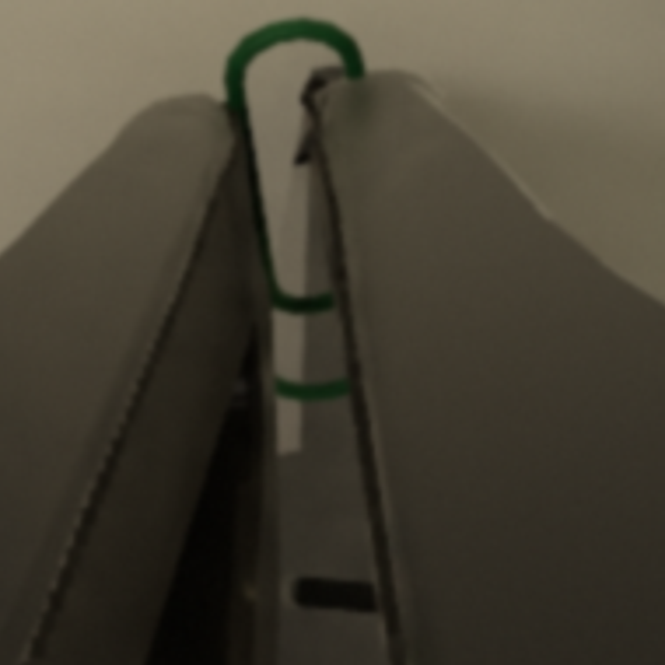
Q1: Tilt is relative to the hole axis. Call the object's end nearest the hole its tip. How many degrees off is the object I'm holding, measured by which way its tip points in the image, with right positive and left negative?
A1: 11.3°
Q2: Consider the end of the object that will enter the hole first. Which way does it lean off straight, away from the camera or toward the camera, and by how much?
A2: Away from the camera, 11.6°
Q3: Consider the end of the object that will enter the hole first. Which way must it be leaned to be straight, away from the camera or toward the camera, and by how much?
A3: Toward the camera, 11.6°
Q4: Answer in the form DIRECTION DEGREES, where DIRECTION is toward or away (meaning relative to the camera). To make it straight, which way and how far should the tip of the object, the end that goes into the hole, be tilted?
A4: toward 11.6
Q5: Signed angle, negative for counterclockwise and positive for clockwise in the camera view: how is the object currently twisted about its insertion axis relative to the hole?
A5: -7.7°
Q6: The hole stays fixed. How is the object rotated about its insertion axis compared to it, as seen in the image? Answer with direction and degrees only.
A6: counterclockwise 7.7 degrees
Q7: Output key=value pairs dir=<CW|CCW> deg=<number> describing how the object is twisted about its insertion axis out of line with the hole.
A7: dir=CCW deg=7.7
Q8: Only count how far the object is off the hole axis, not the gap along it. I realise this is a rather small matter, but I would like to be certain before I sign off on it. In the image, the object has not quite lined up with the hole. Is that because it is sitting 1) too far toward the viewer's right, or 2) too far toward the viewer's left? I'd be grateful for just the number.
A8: 2
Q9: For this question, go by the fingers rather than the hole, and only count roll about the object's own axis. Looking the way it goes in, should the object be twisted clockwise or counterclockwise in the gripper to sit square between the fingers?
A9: It should be twisted clockwise in the gripper.
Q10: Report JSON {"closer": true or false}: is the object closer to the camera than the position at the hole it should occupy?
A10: {"closer": false}
